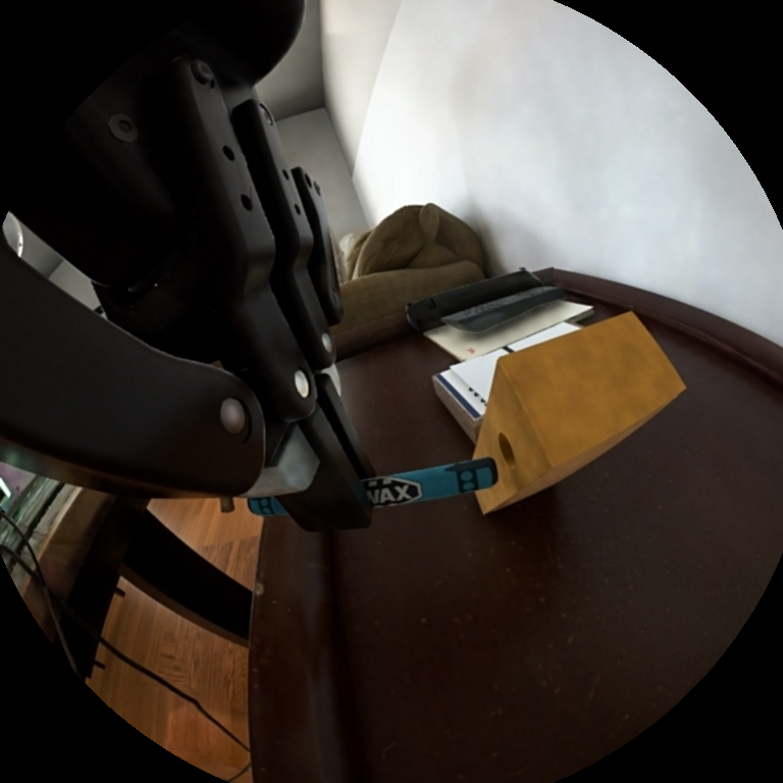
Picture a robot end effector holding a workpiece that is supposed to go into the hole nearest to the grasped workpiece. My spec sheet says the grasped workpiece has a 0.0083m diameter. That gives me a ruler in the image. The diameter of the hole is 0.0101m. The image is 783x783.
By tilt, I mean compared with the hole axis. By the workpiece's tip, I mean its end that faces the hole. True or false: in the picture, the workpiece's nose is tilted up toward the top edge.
False

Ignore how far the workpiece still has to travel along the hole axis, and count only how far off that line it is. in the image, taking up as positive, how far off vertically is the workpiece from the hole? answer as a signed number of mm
-3.6 mm

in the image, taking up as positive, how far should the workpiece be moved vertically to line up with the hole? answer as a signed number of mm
+3.6 mm

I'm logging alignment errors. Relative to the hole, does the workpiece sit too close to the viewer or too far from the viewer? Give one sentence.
It sits too far from the viewer.

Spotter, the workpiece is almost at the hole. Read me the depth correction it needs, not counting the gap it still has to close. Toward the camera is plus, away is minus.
+1.7 mm

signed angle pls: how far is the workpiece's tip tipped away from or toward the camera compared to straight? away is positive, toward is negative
-6°
